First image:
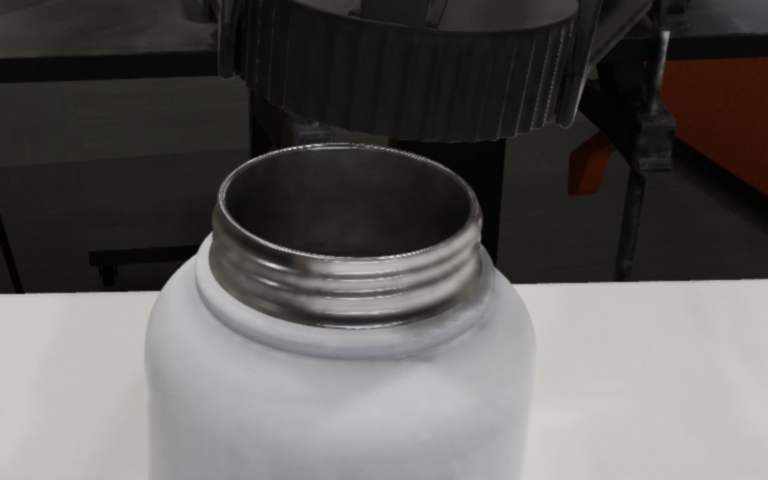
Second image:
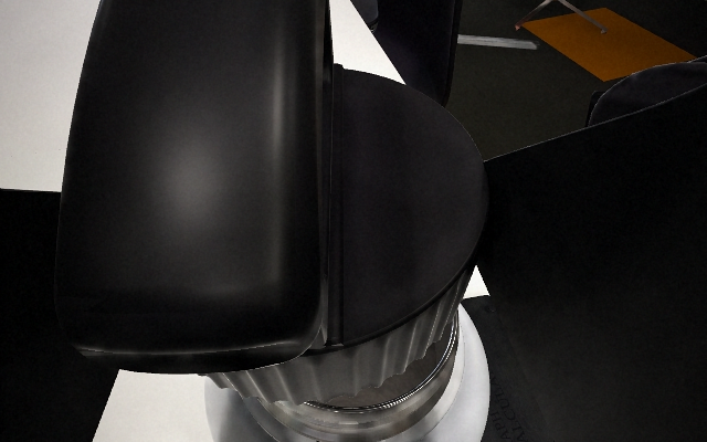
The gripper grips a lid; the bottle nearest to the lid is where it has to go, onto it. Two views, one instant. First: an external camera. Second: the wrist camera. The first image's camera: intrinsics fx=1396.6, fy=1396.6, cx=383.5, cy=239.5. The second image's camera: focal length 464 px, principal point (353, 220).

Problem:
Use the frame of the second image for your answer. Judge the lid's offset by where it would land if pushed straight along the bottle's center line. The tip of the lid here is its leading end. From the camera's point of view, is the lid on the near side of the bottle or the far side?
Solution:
The near side.

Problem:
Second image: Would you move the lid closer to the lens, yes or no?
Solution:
No

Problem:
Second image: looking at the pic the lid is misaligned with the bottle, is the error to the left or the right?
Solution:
to the left

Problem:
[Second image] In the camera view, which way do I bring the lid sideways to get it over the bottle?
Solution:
To the right

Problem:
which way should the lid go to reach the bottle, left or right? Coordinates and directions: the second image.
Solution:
right

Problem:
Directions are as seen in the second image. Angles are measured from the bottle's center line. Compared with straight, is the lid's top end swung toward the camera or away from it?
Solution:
The top end is swung toward the camera.

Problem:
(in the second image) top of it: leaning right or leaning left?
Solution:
left
